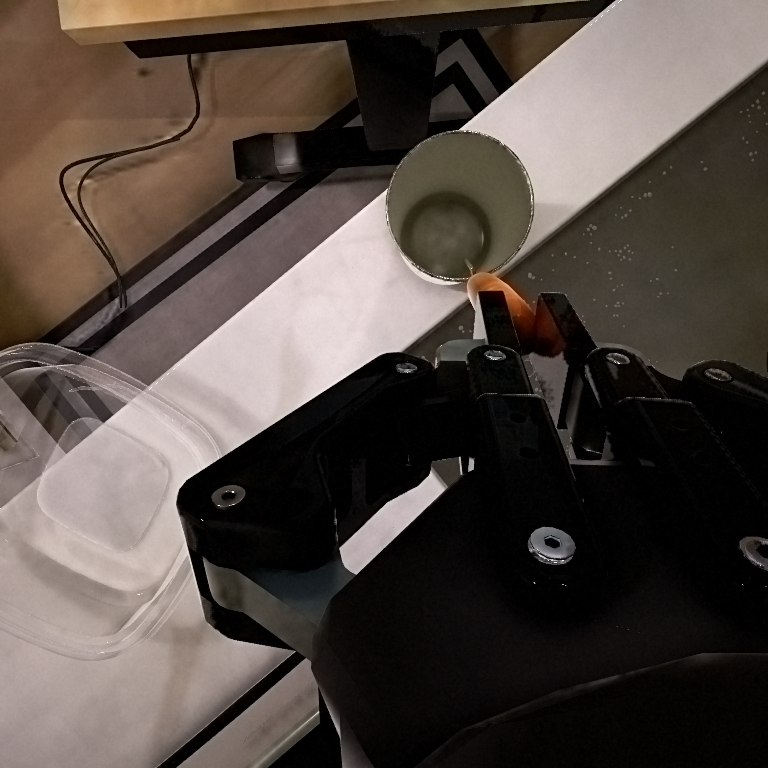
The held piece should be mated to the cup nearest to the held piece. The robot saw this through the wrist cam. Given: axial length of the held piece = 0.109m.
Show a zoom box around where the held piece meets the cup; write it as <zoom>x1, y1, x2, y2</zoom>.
<zoom>250, 0, 720, 470</zoom>
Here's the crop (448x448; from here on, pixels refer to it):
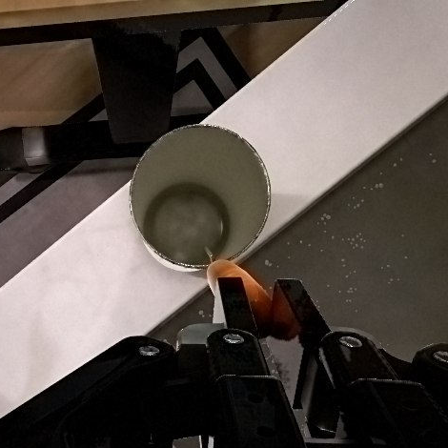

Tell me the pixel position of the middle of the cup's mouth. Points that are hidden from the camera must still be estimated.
[199, 196]

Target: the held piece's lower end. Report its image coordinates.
[212, 261]

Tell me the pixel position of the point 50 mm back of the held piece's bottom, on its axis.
[228, 282]

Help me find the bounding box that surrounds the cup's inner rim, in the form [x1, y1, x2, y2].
[132, 127, 267, 265]

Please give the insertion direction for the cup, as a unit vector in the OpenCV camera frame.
[0.04, -0.09, 0.99]

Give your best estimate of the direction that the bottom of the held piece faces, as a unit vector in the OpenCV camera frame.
[0.02, -0.33, 0.94]

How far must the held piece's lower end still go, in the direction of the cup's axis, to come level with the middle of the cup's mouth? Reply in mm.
Unclear when looking along the axis: roughly 0 to 9 mm. A side view would settle it.

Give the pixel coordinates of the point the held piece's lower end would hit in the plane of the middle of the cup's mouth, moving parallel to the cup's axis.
[211, 262]

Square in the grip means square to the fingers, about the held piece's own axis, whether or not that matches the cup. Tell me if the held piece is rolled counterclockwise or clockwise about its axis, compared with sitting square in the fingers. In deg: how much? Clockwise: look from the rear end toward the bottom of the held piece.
counterclockwise, 27.7 degrees

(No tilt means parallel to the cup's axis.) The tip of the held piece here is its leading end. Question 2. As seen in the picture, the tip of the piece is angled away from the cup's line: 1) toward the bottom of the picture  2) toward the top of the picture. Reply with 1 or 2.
2

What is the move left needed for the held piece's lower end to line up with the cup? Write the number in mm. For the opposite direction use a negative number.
5.9

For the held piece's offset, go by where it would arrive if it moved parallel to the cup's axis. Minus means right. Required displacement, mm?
5.9 mm

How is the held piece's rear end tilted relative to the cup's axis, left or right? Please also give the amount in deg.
right, 1.0 degrees

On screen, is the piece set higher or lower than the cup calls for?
lower

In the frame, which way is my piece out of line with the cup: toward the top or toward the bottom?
bottom
